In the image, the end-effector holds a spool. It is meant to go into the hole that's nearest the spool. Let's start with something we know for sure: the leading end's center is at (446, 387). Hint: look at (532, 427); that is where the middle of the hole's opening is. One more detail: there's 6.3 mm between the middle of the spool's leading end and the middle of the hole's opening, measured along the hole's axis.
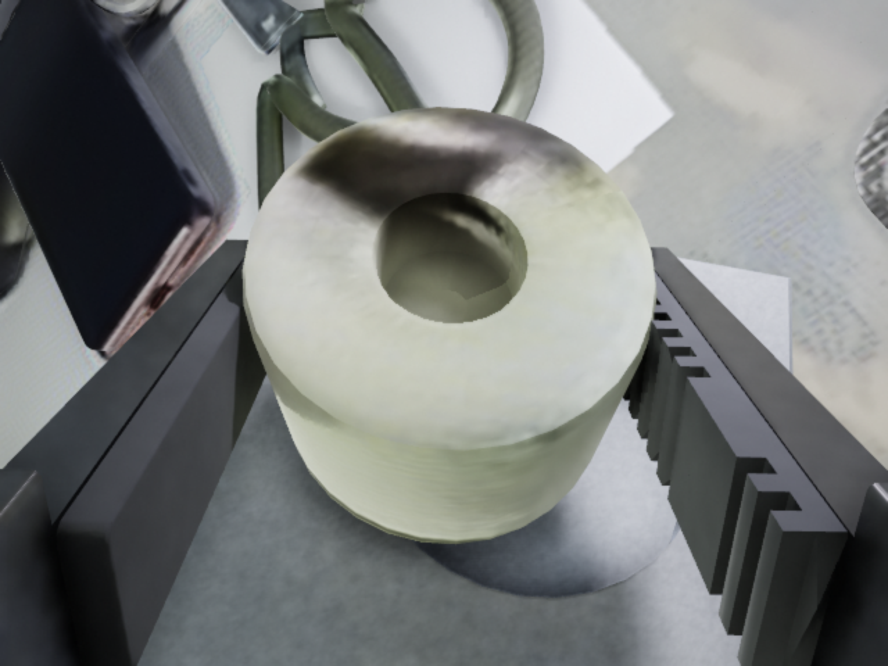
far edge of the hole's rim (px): (543, 294)
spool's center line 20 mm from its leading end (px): (449, 307)
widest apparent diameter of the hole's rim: 340 px
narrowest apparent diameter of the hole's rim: 297 px
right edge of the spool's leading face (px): (606, 408)
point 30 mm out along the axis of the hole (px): (561, 292)
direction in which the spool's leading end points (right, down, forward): [-0.02, 0.50, 0.86]
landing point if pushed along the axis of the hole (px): (445, 410)
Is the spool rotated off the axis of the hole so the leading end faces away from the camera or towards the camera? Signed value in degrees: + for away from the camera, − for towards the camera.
5
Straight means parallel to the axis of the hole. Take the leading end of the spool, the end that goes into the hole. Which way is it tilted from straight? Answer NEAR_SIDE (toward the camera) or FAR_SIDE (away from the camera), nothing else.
FAR_SIDE
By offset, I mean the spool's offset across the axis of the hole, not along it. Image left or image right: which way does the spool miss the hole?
Image left
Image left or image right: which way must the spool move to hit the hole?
Image right
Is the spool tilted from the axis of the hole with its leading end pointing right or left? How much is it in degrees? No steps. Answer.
1 degree left
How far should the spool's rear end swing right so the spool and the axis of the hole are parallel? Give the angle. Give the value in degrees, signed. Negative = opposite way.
-1
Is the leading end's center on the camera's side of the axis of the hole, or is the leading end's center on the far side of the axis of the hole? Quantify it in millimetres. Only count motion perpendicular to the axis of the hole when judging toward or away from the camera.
0.9 mm to the far side
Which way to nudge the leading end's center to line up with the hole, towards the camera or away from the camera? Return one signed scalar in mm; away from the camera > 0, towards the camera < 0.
-0.9
